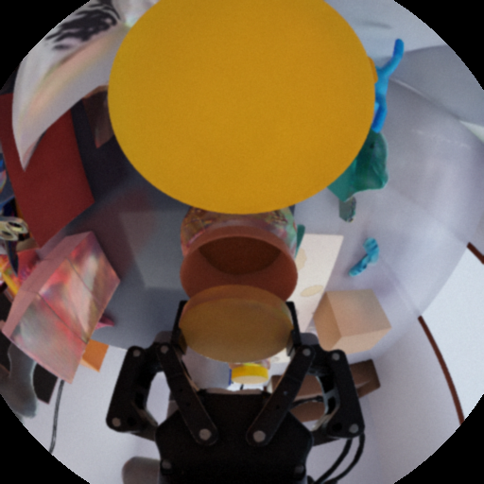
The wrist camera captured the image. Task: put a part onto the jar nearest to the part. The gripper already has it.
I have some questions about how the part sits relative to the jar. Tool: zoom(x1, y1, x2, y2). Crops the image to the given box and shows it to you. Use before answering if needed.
zoom(150, 190, 380, 420)
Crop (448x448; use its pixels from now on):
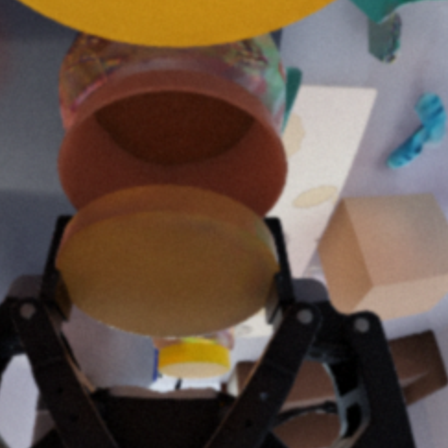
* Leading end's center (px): (167, 265)
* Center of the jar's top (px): (172, 184)
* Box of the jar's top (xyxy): [57, 85, 287, 249]
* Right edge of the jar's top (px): (285, 186)
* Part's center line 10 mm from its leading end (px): (167, 286)
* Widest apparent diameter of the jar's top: 230 px
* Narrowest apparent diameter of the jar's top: 163 px
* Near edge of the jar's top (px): (175, 85)
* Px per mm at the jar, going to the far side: 2.1
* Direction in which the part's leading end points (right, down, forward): [0.01, -0.47, 0.88]
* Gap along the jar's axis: 9 mm
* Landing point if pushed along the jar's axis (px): (168, 245)
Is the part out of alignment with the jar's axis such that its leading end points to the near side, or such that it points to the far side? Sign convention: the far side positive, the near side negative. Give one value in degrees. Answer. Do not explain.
6
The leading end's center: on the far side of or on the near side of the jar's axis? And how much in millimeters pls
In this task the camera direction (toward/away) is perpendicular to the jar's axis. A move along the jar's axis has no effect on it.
34 mm to the far side
